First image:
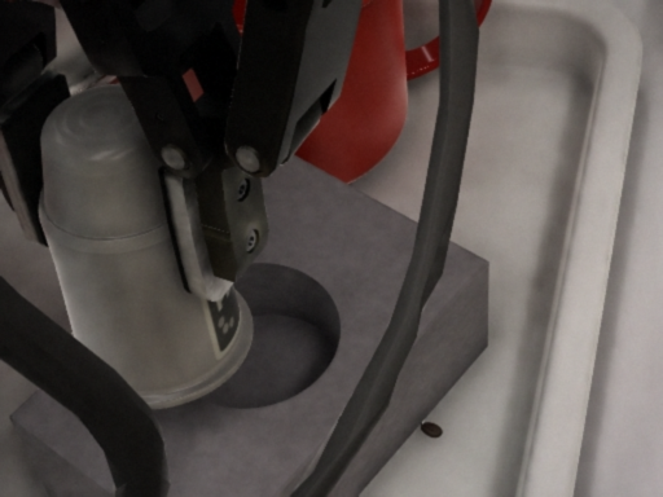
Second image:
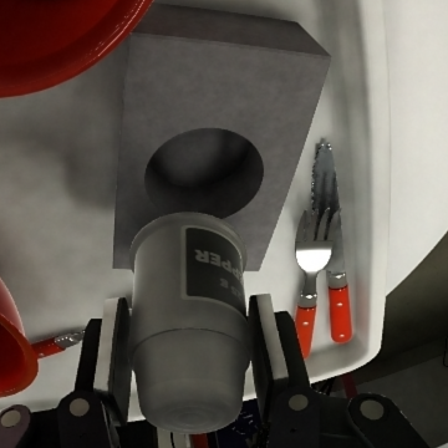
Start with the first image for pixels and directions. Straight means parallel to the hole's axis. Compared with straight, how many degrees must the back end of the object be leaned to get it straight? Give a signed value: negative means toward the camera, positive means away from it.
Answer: -8.4°
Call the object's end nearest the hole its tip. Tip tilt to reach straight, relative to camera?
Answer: 8.4° away from the camera.
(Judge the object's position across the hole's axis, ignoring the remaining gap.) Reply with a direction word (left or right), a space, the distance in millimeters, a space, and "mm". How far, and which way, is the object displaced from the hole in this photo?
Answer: left 22.9 mm
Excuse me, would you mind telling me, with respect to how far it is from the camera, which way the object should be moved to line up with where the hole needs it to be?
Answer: Farther from the camera
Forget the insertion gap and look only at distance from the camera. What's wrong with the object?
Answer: Too close to the camera.
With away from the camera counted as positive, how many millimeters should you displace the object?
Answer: 10.2 mm
